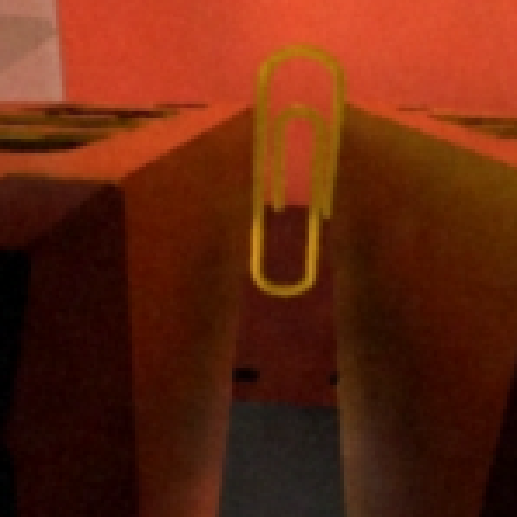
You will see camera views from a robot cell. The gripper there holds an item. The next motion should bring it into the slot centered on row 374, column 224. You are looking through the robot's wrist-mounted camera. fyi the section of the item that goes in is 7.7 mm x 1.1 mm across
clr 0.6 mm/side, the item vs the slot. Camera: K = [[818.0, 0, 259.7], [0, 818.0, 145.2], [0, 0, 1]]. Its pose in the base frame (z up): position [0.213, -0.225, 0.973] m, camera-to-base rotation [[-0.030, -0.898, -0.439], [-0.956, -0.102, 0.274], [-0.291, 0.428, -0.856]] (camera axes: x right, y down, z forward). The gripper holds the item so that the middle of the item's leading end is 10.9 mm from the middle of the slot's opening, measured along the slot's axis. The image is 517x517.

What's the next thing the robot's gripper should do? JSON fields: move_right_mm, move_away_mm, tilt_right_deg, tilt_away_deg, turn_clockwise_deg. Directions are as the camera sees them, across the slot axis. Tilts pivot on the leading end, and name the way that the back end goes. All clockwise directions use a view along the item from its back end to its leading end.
{"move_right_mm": -7.1, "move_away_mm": -2.0, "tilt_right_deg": 0, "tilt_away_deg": 10, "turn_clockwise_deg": -1}

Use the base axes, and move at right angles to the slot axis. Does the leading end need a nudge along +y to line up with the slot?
Yes

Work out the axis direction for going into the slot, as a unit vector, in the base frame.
[-1.00, 0.04, 0.00]

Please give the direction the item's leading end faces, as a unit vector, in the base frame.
[-0.98, 0.10, -0.16]

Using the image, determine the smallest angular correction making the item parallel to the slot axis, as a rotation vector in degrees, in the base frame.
[0, 9, 3]

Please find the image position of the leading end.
(282, 294)

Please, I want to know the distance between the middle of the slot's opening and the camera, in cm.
10.7 cm

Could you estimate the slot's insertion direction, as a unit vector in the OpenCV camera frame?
[-0.01, 0.89, 0.45]

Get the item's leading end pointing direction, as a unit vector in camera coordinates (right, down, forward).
[-0.02, 0.80, 0.60]

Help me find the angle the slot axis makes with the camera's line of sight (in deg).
47.7°

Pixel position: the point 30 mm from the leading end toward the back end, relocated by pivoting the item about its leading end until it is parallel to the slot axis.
(289, 64)

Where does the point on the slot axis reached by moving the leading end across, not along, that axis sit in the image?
(223, 304)

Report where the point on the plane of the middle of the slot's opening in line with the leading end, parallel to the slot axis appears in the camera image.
(280, 363)
